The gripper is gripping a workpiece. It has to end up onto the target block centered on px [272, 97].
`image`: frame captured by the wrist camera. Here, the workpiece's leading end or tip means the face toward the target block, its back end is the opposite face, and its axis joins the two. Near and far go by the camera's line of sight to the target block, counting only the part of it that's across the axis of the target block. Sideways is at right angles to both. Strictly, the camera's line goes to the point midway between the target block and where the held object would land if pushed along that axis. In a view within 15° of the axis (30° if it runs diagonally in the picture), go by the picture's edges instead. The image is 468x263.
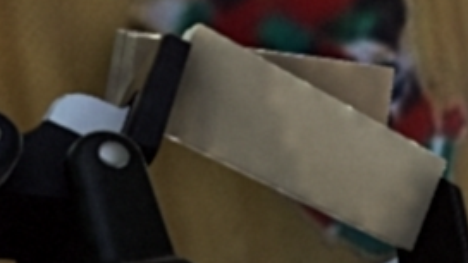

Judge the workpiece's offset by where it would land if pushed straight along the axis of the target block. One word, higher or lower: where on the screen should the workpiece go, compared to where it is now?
higher

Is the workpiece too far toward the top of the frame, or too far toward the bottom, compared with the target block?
Too far toward the bottom

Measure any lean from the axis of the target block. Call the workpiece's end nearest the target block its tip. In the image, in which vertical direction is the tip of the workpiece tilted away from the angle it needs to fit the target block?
Down

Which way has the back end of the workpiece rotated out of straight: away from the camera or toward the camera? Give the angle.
Toward the camera, 6°

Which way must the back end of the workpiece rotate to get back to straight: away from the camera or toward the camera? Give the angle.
Away from the camera, 6°

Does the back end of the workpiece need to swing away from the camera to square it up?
Yes

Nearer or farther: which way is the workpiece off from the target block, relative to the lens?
Farther

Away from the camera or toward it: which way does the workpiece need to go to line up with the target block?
toward

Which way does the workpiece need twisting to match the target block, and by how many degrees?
Counterclockwise, 22°
